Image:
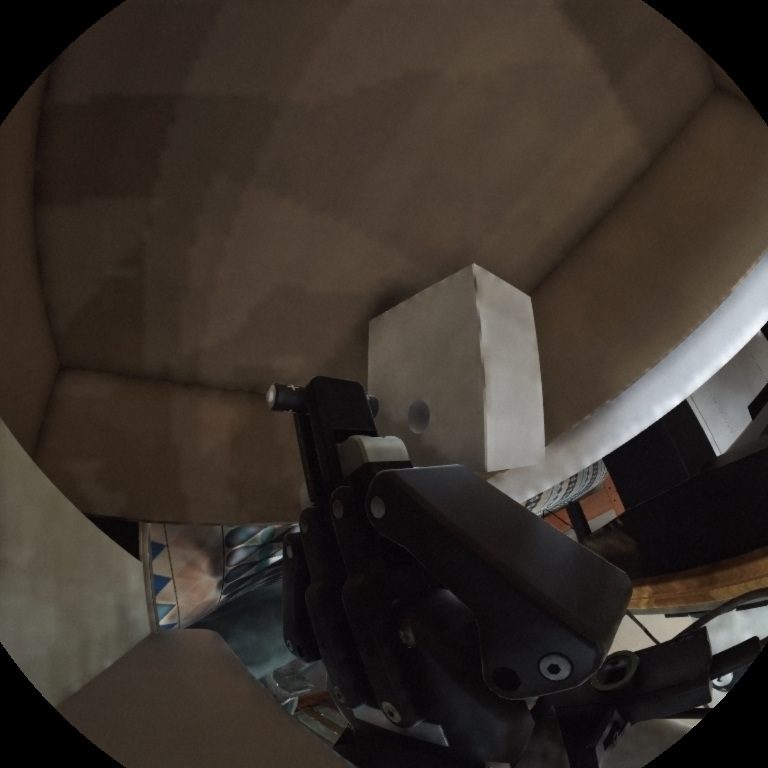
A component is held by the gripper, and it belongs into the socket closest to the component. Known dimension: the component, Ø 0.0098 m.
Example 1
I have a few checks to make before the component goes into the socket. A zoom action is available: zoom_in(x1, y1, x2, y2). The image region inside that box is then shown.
zoom_in(350, 360, 450, 460)
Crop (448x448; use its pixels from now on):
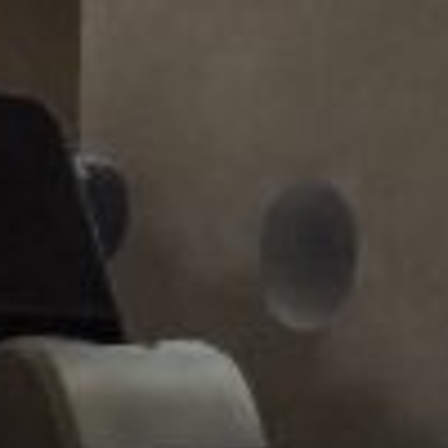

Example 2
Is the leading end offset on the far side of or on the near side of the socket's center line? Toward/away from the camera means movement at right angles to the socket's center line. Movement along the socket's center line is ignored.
Far side
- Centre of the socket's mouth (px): (305, 253)
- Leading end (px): (100, 214)
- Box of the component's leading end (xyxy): [68, 160, 135, 269]
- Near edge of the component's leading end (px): (134, 217)
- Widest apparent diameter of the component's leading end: 109 px
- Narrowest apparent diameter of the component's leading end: 65 px
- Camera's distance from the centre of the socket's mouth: 12.5 cm
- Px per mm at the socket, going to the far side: 7.5
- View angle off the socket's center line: 49°
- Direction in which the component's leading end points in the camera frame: [0.77, 0.13, 0.62]
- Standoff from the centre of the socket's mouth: 13 mm
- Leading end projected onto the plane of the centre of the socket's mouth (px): (218, 225)
